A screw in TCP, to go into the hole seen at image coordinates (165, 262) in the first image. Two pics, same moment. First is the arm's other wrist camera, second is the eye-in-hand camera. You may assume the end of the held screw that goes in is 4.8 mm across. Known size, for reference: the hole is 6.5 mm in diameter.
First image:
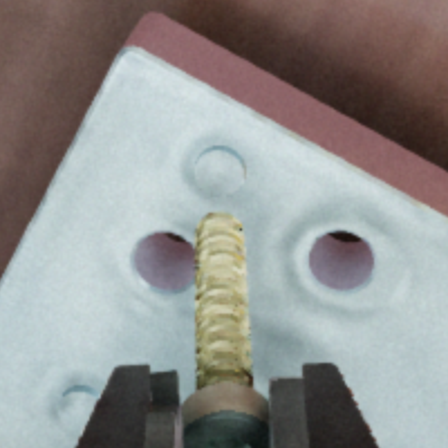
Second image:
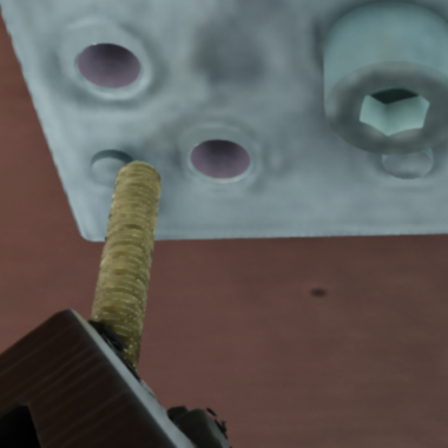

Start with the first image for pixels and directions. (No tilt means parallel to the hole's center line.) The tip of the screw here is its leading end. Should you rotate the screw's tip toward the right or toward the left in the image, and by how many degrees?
Toward the right, 11°

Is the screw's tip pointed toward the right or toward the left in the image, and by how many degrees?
Toward the left, 11°

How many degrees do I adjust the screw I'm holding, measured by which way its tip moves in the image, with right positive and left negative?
11°

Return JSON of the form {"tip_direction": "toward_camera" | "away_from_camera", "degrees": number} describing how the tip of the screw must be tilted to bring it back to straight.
{"tip_direction": "away_from_camera", "degrees": 4}

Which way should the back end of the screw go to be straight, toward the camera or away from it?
Toward the camera, by 4°.

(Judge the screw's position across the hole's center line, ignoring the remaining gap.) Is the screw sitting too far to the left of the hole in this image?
No

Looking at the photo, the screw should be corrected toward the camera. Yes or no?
No

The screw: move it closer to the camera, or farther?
Farther
